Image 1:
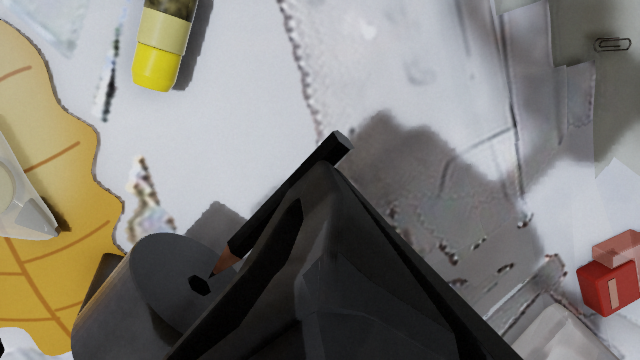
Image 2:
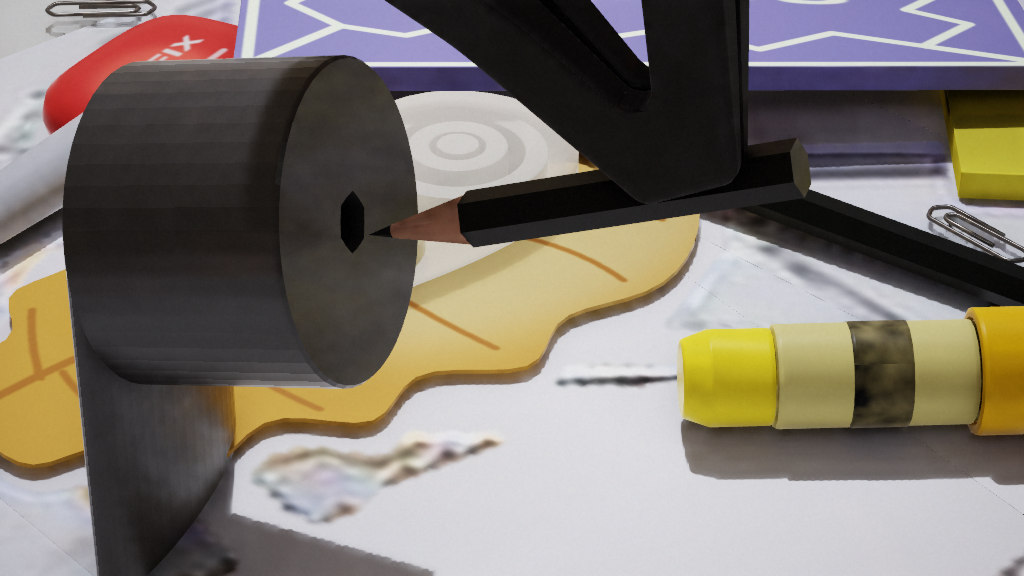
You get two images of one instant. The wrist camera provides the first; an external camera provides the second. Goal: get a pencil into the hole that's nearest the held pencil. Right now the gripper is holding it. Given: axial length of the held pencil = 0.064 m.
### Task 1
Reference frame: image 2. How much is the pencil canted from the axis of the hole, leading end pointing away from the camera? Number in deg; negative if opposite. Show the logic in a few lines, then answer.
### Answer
If it were straight, the pencil would be seen about 65° from end-on
It's seen about 62° from end-on
Its rear end leans 65 - 62 = 3° nearer to the camera, so its leading end points further from the camera
Final answer: 3
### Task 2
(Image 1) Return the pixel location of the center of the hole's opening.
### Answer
(199, 285)
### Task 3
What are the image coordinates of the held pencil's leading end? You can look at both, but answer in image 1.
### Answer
(208, 279)
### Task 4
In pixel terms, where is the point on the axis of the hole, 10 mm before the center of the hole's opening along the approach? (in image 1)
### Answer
(218, 263)
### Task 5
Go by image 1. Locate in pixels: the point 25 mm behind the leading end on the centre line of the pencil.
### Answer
(255, 230)
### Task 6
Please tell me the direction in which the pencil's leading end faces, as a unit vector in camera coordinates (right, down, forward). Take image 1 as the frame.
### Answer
[-0.65, 0.66, 0.38]
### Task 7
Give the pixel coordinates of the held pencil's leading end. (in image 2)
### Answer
(368, 234)
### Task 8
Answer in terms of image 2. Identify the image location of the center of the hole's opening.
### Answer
(352, 222)
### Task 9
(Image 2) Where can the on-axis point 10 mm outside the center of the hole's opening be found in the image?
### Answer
(417, 221)
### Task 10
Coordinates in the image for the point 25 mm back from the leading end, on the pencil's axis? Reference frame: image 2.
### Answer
(528, 210)
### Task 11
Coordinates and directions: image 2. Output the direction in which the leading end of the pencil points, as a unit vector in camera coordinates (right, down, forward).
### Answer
[-0.90, 0.13, 0.43]
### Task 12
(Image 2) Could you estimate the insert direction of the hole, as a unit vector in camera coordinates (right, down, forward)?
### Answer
[-0.93, -0.01, 0.37]
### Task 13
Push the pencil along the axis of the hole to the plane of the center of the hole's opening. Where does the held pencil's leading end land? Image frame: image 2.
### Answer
(351, 234)
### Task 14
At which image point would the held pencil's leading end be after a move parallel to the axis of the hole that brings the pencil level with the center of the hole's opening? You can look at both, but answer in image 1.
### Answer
(203, 284)
